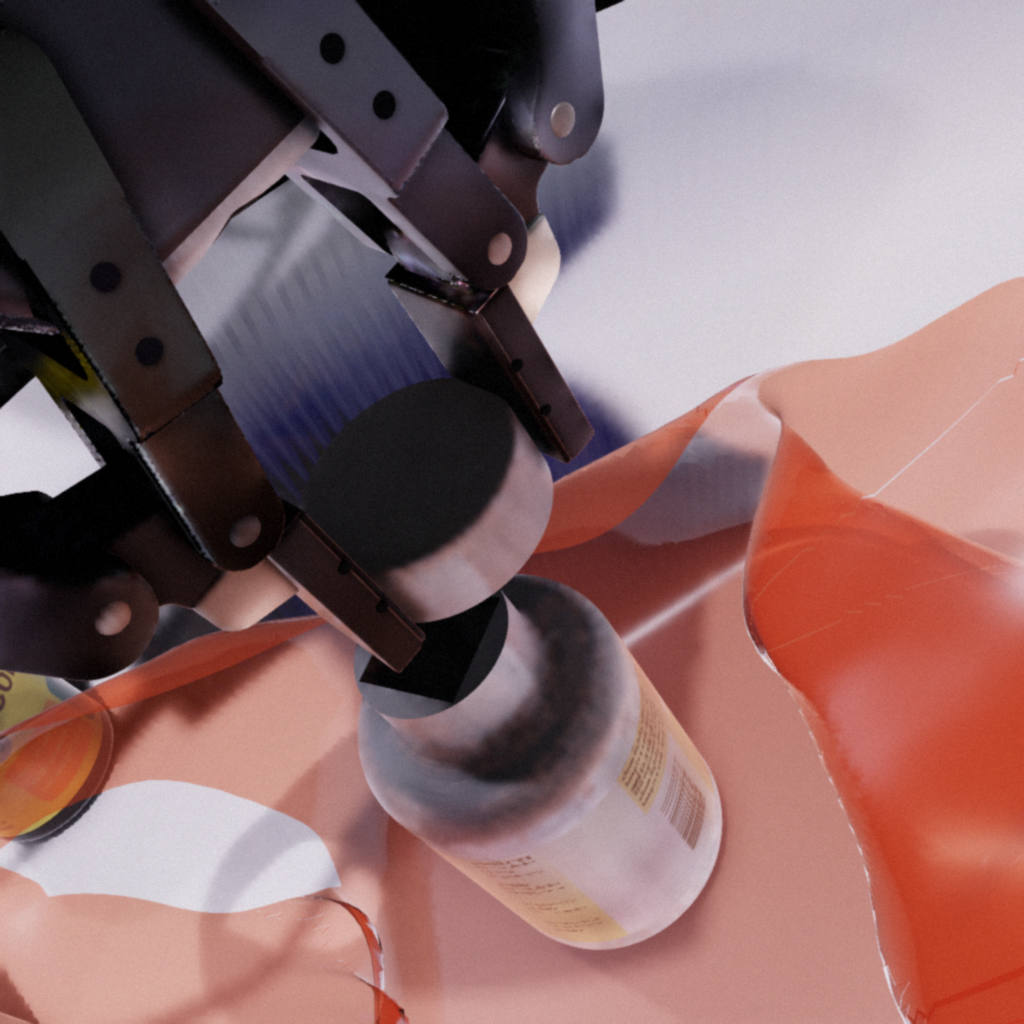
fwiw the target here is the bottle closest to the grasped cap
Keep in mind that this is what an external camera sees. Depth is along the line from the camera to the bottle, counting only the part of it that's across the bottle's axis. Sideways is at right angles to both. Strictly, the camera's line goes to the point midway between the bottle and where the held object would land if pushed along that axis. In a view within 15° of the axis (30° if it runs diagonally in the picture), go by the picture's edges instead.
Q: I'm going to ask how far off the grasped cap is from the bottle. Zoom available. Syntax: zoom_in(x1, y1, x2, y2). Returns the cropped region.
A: zoom_in(320, 390, 740, 810)
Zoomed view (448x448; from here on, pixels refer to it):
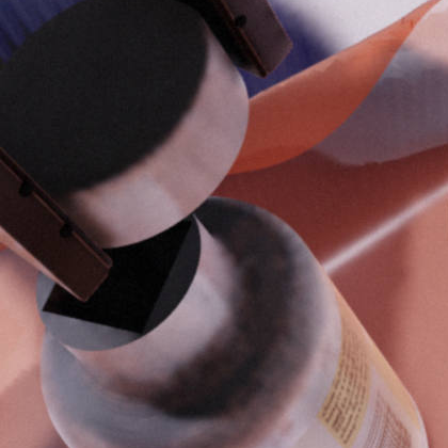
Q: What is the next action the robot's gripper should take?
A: Shift the grasped cap 15 mm to the left. Then guide it straight on.
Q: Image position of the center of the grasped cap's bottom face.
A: [134, 140]
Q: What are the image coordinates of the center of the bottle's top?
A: [116, 265]
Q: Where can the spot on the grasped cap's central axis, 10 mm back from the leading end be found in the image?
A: [103, 102]
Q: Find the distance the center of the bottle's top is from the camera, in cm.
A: 19.6 cm
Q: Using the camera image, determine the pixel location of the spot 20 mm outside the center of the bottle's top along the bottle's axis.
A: [56, 201]
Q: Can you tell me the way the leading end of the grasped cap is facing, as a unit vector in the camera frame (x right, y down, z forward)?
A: [0.42, 0.57, 0.71]
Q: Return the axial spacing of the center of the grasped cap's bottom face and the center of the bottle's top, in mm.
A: 18
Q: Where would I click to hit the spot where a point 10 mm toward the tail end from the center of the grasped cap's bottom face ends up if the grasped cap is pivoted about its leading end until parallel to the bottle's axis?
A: [104, 102]
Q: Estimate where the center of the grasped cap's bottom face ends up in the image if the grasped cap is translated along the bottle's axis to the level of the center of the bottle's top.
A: [182, 201]
